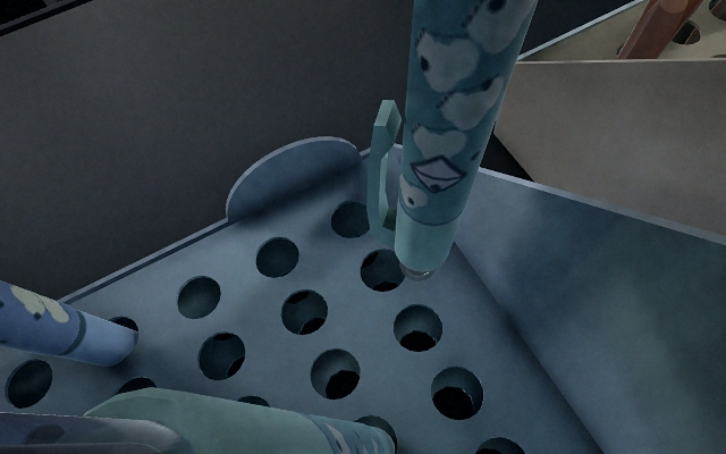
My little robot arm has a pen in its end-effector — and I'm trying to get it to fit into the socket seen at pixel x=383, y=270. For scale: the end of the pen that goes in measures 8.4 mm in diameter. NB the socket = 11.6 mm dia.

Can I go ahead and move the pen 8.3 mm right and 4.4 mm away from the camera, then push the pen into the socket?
Not yet. That move goes the wrong way. Tilt the pen's top 3° left and 6° away from the camera, pivoting on its bottom. Move the pen 8.3 mm left and 4.4 mm away from the camera. Then slide it straight in.
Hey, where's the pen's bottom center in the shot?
[417, 265]
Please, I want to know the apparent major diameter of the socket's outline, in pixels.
46
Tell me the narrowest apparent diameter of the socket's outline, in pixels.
42
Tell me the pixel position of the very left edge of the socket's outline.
[359, 270]
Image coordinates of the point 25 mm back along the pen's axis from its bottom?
[426, 222]
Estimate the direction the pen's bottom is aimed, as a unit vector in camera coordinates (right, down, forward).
[0.03, 0.38, 0.92]
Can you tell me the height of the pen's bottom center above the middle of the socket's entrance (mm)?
11.8
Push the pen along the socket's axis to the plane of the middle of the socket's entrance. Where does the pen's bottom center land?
[416, 285]
